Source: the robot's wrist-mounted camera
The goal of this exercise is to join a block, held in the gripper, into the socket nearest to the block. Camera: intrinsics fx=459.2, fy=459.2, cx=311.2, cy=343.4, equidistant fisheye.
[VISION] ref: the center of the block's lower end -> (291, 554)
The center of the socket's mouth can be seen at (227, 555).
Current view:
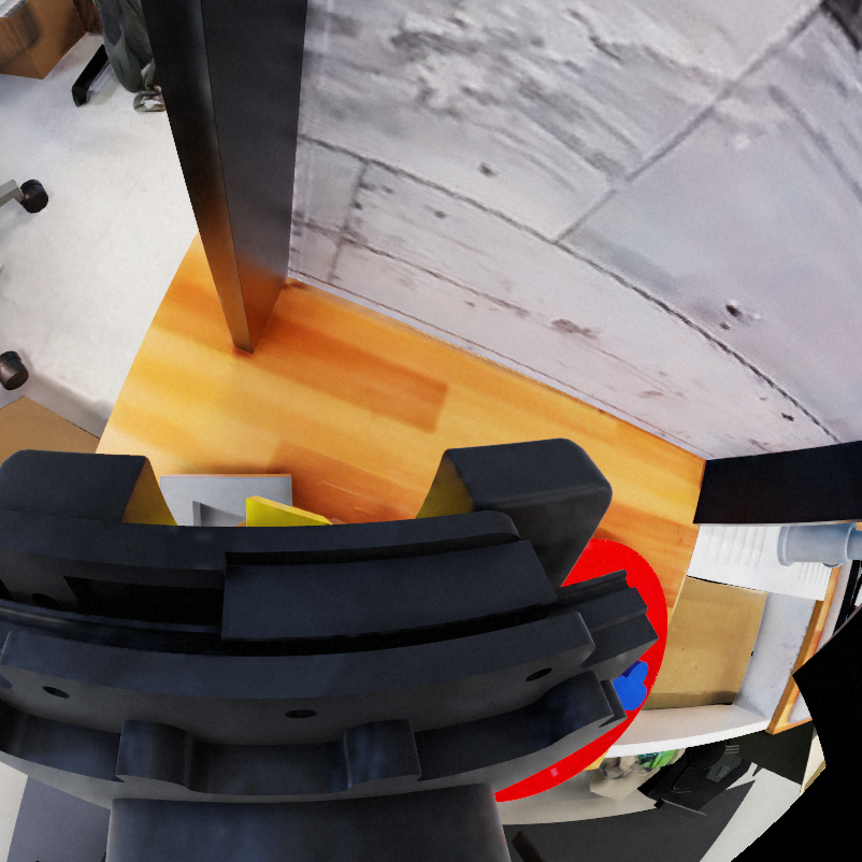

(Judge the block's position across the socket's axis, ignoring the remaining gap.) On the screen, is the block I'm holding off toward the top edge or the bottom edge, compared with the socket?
top
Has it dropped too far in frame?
No
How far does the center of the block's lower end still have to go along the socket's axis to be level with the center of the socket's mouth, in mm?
Hard to tell from nearly end-on: probably 20 to 43 mm. A look from the side would settle it.
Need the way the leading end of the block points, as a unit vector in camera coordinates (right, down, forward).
[-0.05, 0.30, 0.95]
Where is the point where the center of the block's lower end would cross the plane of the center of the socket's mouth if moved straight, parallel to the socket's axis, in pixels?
(289, 540)
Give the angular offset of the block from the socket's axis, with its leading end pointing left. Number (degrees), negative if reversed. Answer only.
-1
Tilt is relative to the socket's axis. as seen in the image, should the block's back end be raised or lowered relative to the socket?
it should be lowered.
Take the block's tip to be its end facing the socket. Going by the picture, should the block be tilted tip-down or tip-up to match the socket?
tip-up
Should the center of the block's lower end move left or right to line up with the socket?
Left
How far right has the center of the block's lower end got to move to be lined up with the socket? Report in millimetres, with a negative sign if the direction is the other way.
-28.1
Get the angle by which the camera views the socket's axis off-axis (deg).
15°
